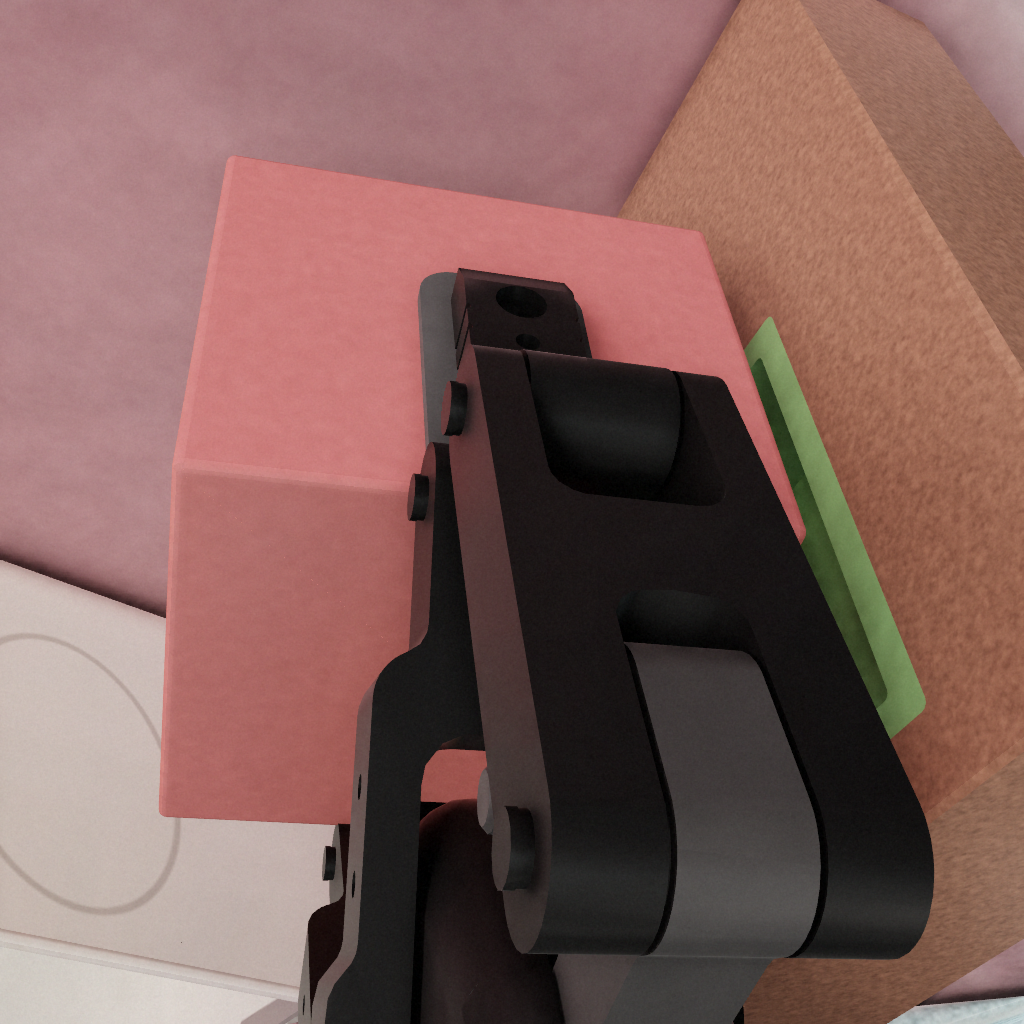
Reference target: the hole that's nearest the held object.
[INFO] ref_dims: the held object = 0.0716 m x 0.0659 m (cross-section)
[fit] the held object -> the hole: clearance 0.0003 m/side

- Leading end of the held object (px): [669, 537]
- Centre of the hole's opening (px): [689, 649]
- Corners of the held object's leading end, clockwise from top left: [705, 229], [811, 533], [634, 842], [584, 540]
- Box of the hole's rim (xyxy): [566, 355, 889, 941]
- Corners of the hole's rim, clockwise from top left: [760, 355], [889, 696], [619, 941], [566, 619]
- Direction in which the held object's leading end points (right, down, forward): [0.97, 0.10, 0.21]
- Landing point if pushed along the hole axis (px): [722, 550]
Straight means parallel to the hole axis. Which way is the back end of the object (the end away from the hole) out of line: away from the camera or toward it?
Away from the camera
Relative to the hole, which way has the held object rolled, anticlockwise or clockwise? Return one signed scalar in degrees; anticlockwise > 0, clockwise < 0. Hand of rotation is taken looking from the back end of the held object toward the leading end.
1
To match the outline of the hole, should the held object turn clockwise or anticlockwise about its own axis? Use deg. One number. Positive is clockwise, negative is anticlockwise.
1
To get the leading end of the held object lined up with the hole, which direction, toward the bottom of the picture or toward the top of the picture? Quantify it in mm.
16.7 mm down
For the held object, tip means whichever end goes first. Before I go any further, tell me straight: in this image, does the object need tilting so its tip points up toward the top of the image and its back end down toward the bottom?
No
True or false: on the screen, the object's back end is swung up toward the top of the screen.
False
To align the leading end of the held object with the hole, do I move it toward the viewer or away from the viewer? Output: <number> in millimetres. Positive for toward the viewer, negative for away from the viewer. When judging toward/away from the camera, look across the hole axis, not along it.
-3.4
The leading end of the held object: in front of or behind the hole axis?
In front
